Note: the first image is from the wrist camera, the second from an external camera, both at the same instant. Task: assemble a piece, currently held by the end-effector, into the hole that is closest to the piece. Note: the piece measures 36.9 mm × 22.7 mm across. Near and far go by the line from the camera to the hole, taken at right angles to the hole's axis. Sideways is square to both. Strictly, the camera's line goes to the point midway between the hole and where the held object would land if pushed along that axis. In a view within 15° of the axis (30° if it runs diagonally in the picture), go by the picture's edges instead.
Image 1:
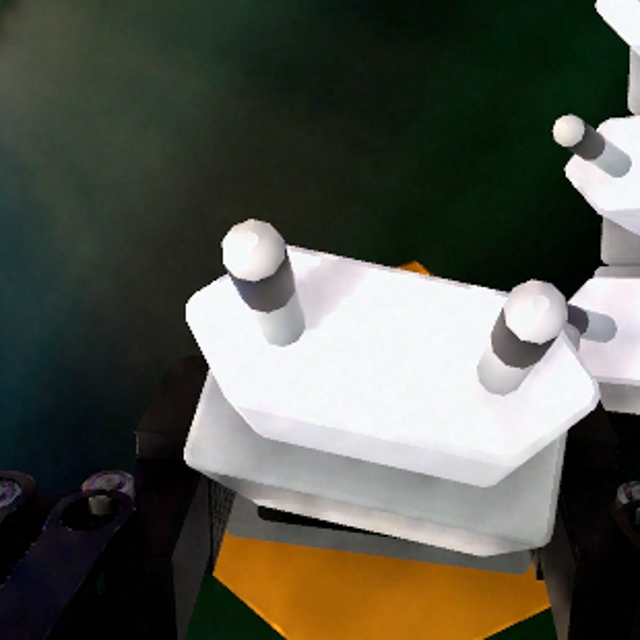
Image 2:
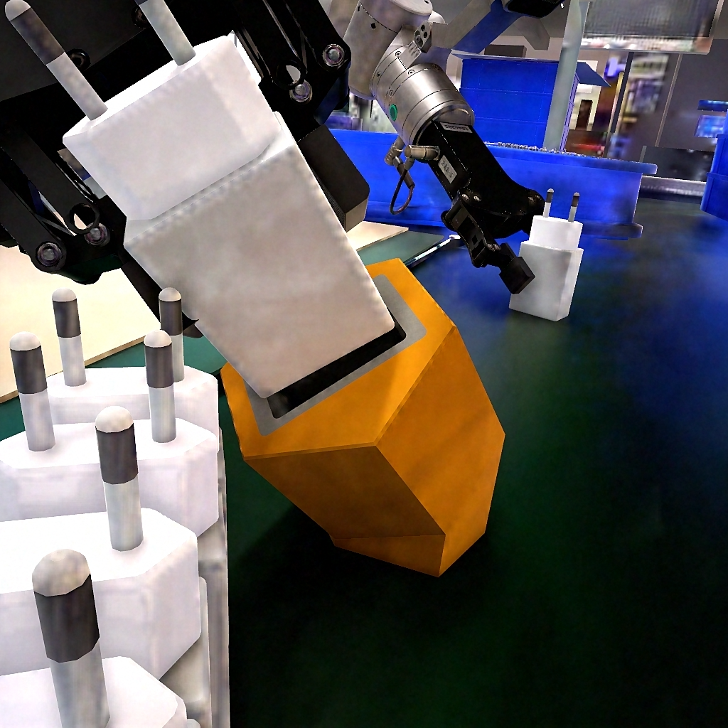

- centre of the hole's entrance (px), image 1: (388, 456)
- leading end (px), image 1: (386, 454)
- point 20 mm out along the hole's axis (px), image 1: (392, 431)
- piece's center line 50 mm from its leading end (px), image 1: (388, 388)
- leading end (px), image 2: (319, 337)
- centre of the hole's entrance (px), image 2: (326, 349)
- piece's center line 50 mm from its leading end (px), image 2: (199, 168)
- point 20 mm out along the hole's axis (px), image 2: (287, 297)
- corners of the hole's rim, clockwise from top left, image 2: (253, 361), (372, 286), (408, 336), (274, 420)
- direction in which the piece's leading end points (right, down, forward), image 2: [0.41, 0.62, 0.67]
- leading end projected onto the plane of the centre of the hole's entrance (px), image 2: (327, 347)
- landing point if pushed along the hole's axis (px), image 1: (385, 459)
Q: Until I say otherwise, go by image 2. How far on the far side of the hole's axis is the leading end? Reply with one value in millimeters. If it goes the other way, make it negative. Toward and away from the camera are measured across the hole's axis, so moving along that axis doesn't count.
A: 0
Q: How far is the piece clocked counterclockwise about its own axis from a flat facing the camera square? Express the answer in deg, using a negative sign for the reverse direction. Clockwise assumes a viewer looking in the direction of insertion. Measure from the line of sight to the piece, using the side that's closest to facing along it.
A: -10
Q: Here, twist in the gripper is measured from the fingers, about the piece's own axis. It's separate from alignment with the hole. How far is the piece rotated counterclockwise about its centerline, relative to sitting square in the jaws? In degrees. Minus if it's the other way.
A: -11
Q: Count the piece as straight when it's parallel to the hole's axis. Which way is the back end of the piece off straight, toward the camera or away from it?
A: Away from the camera, by 2°.
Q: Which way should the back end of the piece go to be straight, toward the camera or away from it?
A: Toward the camera, by 2°.
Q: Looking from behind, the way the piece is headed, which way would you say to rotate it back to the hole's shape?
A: Counterclockwise.
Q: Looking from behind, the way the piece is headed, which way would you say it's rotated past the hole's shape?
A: Clockwise.
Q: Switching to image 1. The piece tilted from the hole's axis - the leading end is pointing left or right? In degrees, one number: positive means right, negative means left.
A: 1
